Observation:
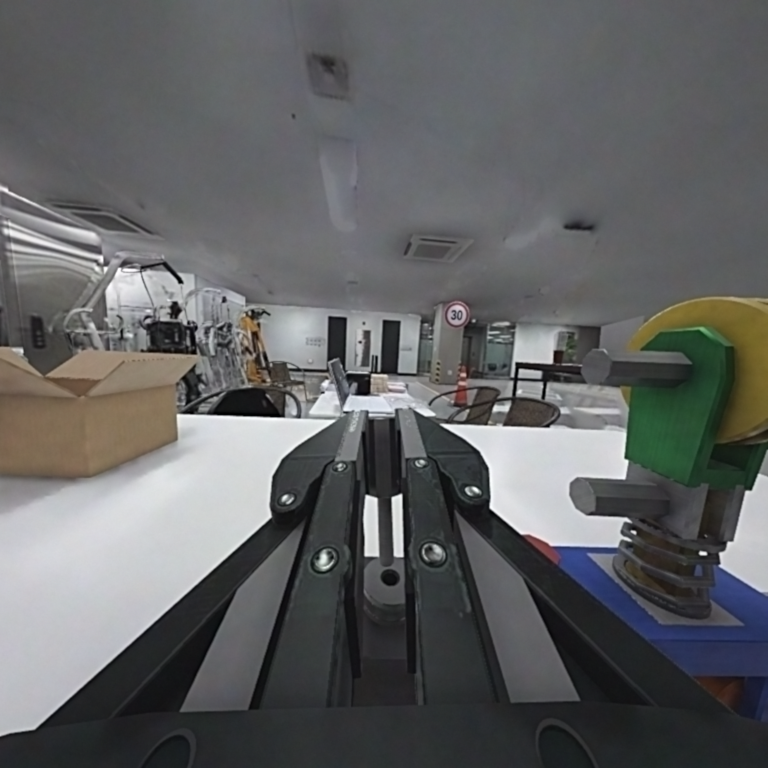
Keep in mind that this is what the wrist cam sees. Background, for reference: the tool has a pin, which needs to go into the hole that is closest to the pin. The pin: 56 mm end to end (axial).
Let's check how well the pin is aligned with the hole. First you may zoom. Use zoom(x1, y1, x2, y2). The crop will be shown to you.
zoom(230, 430, 460, 660)
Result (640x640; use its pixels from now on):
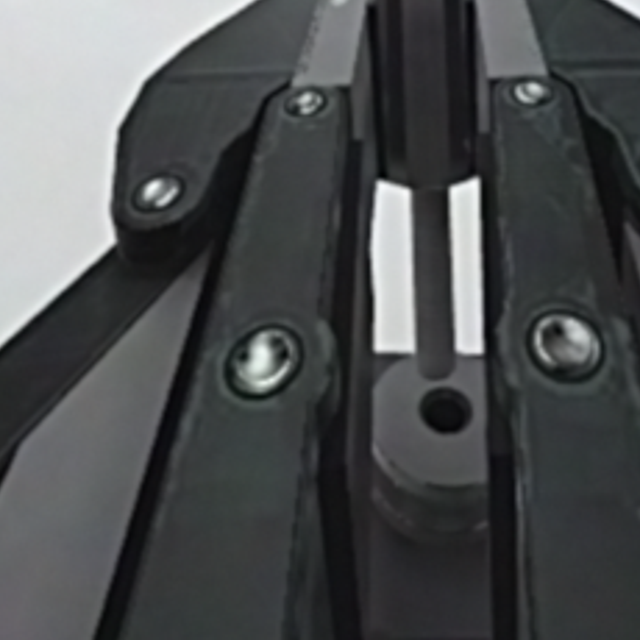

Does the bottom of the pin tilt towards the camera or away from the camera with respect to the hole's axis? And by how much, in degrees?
Towards, 16°

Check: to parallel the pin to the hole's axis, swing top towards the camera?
Yes
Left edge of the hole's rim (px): [422, 407]
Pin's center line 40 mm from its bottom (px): [426, 76]

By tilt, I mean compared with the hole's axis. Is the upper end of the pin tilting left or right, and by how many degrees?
Left, 6 degrees

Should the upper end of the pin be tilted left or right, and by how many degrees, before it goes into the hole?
Right, 6 degrees
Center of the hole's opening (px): [445, 410]
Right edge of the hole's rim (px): [469, 412]
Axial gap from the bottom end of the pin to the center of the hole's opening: 14.8 mm
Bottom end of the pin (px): [436, 372]
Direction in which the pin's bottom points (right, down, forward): [0.04, 0.99, -0.16]
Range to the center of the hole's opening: 13.6 cm
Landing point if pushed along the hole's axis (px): [430, 466]
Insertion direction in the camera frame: [-0.05, 0.99, 0.12]

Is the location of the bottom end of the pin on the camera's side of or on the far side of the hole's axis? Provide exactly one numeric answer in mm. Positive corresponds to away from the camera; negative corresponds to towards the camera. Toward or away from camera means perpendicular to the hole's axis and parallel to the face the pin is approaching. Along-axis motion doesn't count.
-9.3
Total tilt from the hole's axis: 17°
